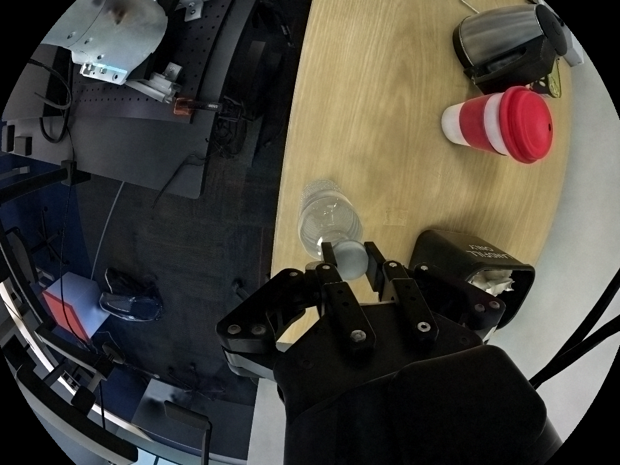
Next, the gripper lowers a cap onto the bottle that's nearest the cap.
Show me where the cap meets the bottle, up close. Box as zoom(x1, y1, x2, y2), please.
zoom(290, 200, 390, 300)
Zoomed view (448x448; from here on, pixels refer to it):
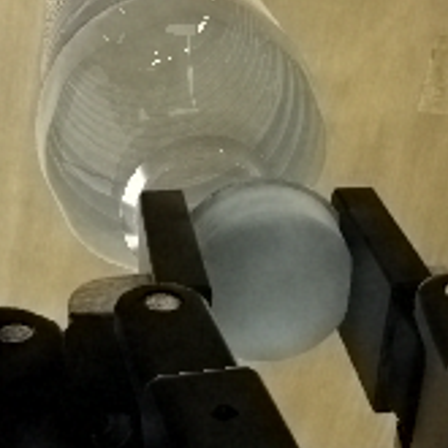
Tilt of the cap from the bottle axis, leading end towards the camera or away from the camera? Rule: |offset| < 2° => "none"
none
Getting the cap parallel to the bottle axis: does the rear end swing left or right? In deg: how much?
0°
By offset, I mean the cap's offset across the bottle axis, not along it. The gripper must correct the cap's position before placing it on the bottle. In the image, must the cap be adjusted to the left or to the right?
To the left
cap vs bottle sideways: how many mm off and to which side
7 mm, right
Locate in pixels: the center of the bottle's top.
(204, 221)
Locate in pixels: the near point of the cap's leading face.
(237, 180)
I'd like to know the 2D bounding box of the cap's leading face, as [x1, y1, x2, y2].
[172, 175, 345, 331]
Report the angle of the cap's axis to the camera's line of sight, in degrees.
30
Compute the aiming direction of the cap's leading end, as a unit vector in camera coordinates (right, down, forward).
[-0.02, -0.37, 0.93]
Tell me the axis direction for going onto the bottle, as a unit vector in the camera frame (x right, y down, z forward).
[-0.02, -0.38, 0.93]
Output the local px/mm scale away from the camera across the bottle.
4.9
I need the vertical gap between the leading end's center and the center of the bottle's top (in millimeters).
19
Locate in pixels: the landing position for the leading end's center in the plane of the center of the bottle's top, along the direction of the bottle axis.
(242, 206)
